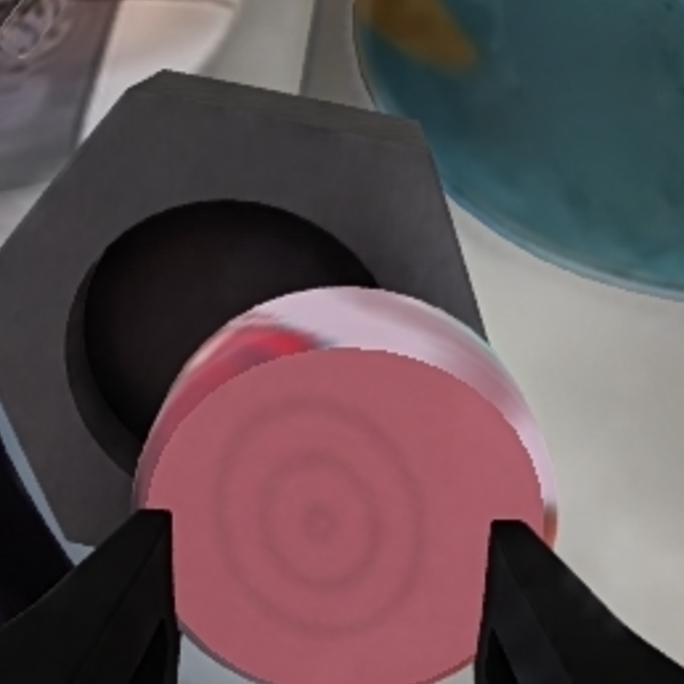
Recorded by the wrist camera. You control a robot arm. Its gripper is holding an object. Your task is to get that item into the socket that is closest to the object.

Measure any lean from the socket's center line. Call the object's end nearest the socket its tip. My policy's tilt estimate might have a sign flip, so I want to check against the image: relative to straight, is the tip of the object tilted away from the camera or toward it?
The tip is tilted away from the camera.
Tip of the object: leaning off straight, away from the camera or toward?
Away
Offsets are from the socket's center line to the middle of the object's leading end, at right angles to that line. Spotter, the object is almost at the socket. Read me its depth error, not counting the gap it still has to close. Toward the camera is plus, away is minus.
-2.6 mm
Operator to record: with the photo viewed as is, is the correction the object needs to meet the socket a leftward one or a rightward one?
Leftward
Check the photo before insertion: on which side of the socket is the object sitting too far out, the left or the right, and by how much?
The right, 17.0 mm
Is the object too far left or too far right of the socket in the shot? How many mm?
Right, 17.0 mm
